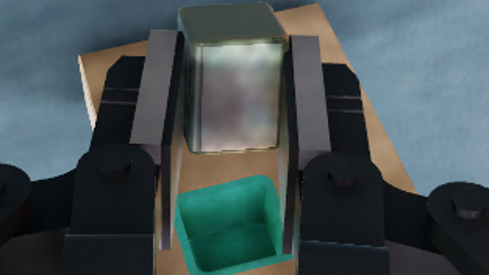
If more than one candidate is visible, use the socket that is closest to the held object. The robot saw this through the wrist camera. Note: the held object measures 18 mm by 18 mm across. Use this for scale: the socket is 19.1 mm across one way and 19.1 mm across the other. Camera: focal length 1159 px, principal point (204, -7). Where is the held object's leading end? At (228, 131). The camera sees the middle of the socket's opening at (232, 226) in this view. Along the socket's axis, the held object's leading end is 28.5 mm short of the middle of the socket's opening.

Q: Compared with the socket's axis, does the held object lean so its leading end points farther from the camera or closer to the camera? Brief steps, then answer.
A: Leading end at (228, 131)
20 mm back along its center line: (231, 34)
If it were straight, that would be at (224, 56)
The difference has a component of 26.1 px farther from the camera
At about 3.82 px/mm, that's 26.1 / 3.82 = 6.8 mm
Its back end leans asin(6.8 / 20) = 20° that way, so its leading end points closer to the camera
=> Closer

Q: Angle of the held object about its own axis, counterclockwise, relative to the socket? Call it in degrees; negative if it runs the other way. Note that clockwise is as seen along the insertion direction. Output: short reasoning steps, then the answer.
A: Across its leading end, its midline runs from (182, 134) to (274, 128)
Matched to the socket, that would run from (182, 136) to (273, 126)
So it's rolled about 5° clockwise
=> -5

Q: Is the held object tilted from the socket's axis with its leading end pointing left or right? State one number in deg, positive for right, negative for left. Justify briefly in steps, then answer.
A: Leading end at (228, 131)
20 mm back along its center line: (231, 34)
If it were straight, that would be at (224, 56)
The difference has a component of 8.5 px right
At about 5.51 px/mm, that's 8.5 / 5.51 = 1.5 mm
Its back end leans asin(1.5 / 20) = 4° that way, so its leading end points left
=> -4

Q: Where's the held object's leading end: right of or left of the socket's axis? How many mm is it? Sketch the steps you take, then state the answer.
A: Leading end at (228, 131), socket at (232, 226)
Gap along the axis ≈ 28.5 mm
Pushed straight in, it lands at (233, 224)
Its miss has a component of 1.5 px right
Scale that way ≈ 4.84 px/mm
Offset = 1.5 / 4.84 = 0.3 mm
=> 0.3 mm right

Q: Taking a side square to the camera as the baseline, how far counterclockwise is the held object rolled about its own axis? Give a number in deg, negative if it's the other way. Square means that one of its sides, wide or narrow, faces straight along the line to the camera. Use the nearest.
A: 12

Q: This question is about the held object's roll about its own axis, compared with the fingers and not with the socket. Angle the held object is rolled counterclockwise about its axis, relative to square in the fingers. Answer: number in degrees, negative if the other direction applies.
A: 12

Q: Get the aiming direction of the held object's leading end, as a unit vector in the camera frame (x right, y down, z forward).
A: [-0.02, 0.93, 0.36]

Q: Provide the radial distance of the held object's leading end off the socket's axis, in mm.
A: 0.5
